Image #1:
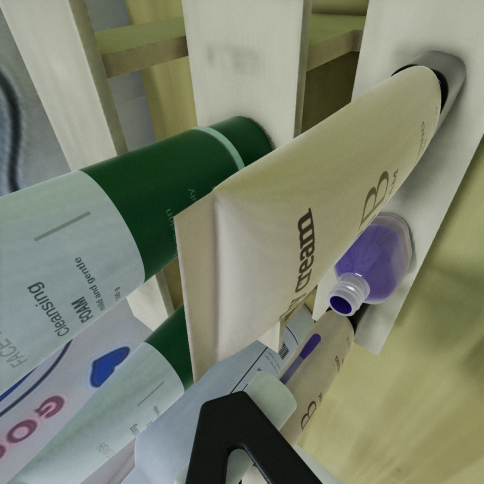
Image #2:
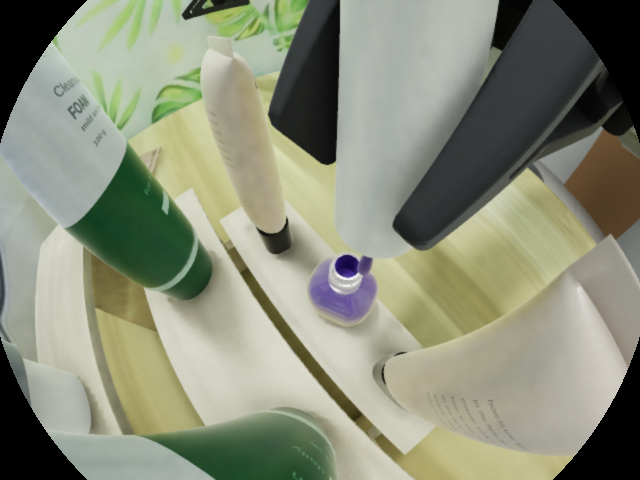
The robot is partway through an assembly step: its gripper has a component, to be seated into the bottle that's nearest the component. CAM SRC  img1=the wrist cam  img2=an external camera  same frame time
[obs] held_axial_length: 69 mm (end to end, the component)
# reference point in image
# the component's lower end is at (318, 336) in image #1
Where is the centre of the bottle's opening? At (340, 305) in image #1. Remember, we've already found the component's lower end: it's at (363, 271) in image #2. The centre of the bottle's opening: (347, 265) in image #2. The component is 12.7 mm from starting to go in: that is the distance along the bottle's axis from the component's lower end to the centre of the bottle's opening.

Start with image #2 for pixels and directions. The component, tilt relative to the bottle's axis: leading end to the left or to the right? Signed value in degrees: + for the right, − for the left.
1.4

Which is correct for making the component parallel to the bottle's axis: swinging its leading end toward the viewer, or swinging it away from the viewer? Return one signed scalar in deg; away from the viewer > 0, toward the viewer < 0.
-2.5

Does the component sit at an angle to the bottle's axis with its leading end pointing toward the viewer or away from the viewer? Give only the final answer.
away

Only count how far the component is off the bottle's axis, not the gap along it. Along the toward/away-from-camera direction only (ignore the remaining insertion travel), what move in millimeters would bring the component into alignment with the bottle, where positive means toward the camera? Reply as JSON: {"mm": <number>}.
{"mm": -6.2}

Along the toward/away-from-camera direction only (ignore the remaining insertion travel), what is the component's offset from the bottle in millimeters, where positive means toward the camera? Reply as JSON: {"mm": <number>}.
{"mm": 6.2}
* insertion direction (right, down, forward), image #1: [0.62, -0.54, 0.57]
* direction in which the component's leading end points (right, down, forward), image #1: [0.66, -0.52, 0.55]
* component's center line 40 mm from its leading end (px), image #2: (390, 172)
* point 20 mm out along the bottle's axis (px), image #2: (353, 236)
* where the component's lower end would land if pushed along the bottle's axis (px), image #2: (358, 285)
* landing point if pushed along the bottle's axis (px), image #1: (332, 314)
